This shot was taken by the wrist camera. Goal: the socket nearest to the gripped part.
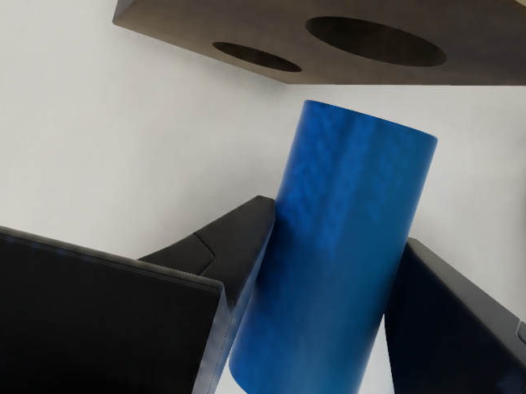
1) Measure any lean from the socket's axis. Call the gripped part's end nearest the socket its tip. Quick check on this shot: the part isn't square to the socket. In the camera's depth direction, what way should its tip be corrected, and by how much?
Away from the camera, 3°
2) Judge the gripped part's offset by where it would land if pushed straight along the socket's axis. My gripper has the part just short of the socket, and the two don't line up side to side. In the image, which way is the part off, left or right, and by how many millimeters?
Right, 3.4 mm
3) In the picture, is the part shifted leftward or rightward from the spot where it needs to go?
It's shifted rightward.
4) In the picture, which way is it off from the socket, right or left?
right
